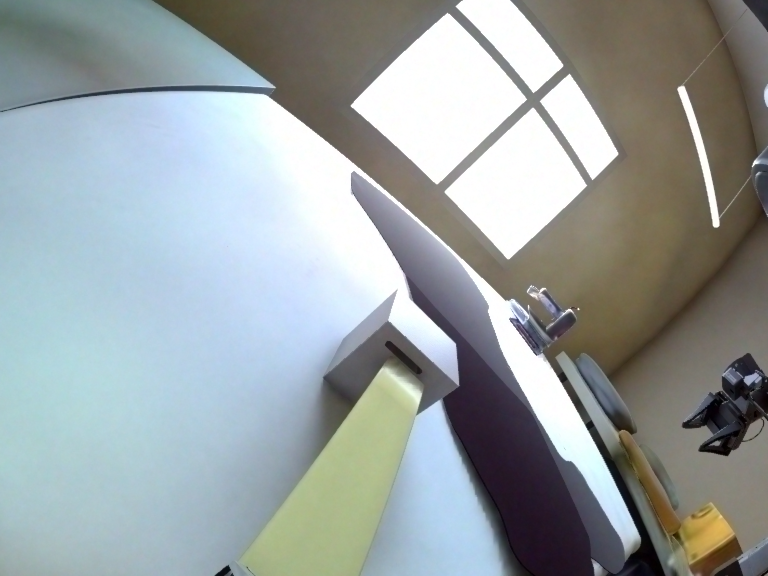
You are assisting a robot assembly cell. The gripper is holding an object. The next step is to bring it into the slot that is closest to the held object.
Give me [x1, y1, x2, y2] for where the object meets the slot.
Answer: [270, 280, 490, 500]
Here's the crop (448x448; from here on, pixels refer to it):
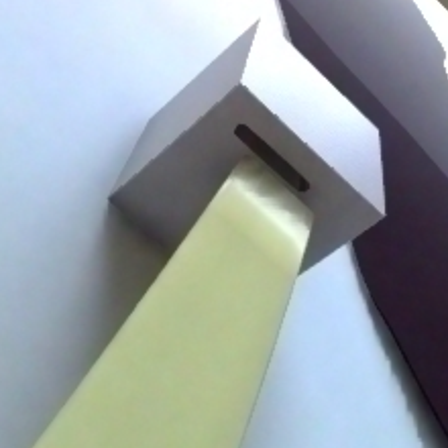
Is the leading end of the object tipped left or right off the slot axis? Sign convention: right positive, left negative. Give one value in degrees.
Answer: 6
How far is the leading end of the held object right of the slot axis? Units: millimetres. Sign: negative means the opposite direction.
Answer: 2.9
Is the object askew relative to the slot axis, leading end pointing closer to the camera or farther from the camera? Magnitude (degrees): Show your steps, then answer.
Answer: If it were straight, the object would be seen about 34° from end-on
It's seen about 23° from end-on
Its back end leans 34 - 23 = 11° closer to the camera, so its leading end points farther from the camera
Final answer: 11° farther
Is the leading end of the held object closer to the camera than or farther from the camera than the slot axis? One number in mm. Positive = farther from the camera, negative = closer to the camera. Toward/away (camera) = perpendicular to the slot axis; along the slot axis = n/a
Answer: 5.8
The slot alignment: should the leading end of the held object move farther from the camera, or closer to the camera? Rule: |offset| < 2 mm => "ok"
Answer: Closer
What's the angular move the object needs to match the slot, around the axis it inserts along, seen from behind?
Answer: 5 degrees clockwise
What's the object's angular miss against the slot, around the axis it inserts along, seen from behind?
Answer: 5 degrees counterclockwise
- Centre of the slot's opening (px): (272, 159)
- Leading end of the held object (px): (278, 187)
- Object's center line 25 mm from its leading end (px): (261, 224)
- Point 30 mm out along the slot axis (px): (260, 224)
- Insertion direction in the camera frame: [0.15, -0.34, 0.93]
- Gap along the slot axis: 4.9 mm
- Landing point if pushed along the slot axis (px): (280, 178)
